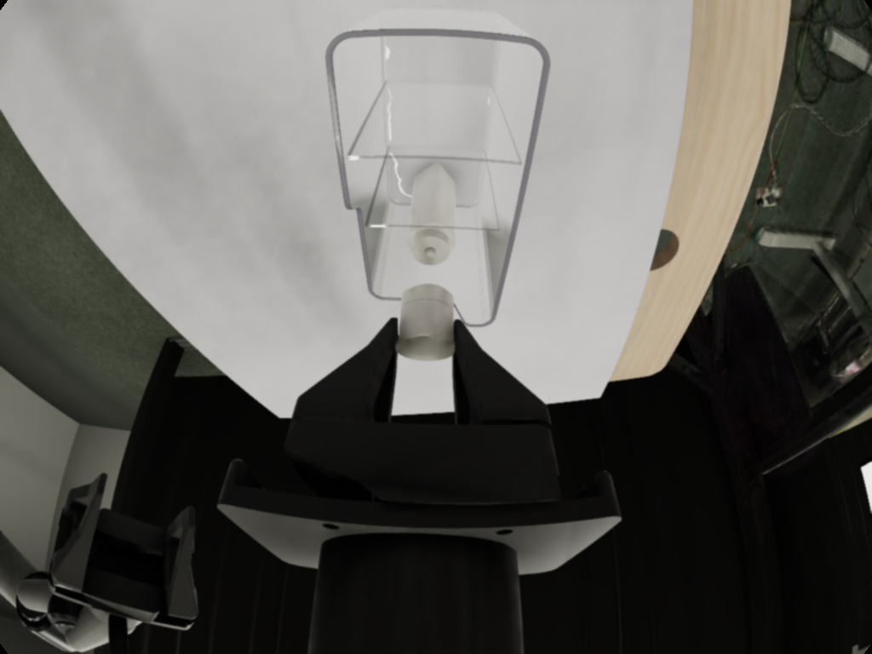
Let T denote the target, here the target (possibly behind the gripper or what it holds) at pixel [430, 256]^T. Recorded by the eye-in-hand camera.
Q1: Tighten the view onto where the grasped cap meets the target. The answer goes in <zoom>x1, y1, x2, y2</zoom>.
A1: <zoom>320, 240, 470, 390</zoom>
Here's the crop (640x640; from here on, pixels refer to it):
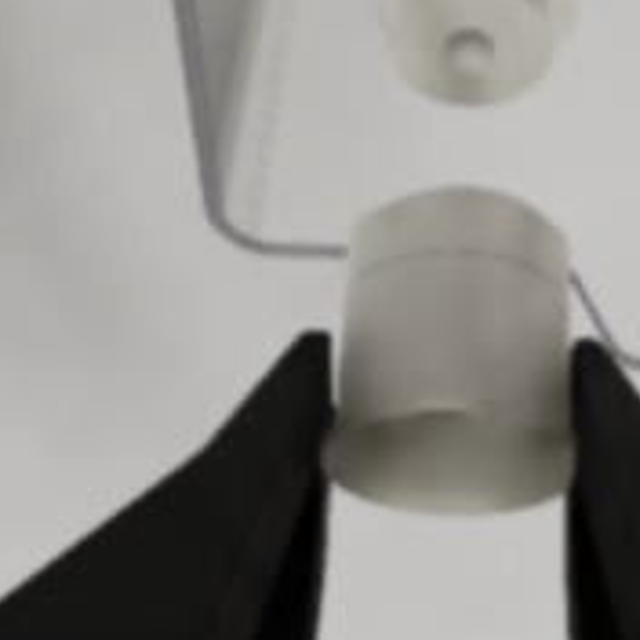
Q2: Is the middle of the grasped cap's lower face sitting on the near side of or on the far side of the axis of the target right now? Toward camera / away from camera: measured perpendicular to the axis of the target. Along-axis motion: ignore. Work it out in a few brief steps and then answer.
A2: Leading end at (459, 247), target at (469, 70)
Gap along the axis ≈ 19.2 mm
Pushed straight on, it lands at (464, 123)
Its miss has a component of 53.6 px to the far side
Scale that way ≈ 6.26 px/mm
Offset = 53.6 / 6.26 = 8.6 mm
=> Far side
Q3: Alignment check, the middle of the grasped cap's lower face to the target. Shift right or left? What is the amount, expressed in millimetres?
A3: 0.2 mm right
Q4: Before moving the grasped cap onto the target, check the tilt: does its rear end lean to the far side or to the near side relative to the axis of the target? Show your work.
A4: If it were straight, the grasped cap would be seen about 49° from end-on
It's seen about 59° from end-on
Its rear end leans 59 - 49 = 10° to the far side, so its leading end points to the near side
=> Far side
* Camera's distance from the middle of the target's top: 18.0 cm
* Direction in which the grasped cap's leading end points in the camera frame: [0.02, -0.89, 0.45]
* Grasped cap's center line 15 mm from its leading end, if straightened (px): (454, 357)
